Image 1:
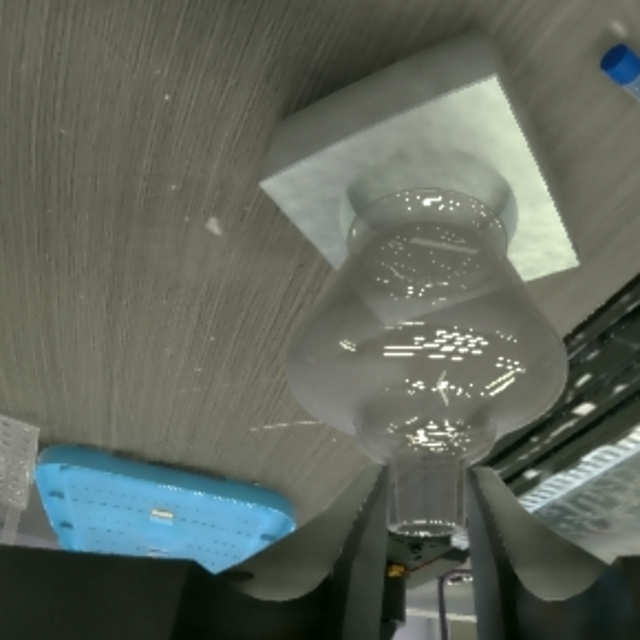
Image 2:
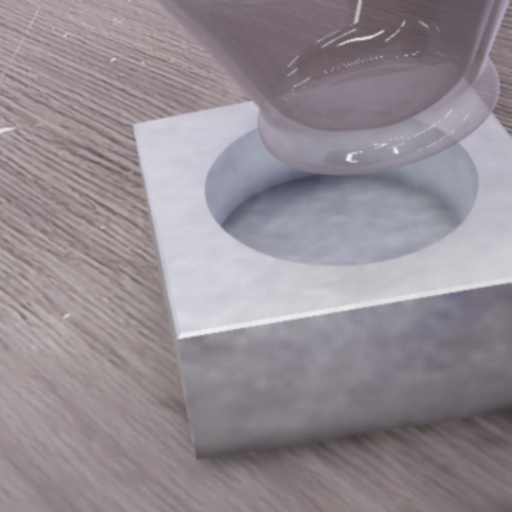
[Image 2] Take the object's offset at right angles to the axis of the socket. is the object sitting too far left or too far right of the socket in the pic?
too far right
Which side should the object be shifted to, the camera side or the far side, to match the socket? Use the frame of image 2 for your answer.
The far side, 1.1 mm.
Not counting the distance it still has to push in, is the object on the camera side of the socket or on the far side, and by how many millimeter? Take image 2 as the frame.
On the camera side, 1.1 mm.
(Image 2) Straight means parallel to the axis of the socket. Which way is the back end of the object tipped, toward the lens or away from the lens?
Away from the lens
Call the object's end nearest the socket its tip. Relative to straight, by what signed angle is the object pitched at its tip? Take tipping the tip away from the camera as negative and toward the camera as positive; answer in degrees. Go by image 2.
+3°
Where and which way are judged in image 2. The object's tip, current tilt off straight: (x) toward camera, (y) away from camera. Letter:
x
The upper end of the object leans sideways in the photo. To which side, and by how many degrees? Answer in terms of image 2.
Left, 10°
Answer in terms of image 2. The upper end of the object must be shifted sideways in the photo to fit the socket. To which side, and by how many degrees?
Right, 10°
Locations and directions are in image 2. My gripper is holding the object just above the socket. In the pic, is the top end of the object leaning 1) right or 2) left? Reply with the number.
2
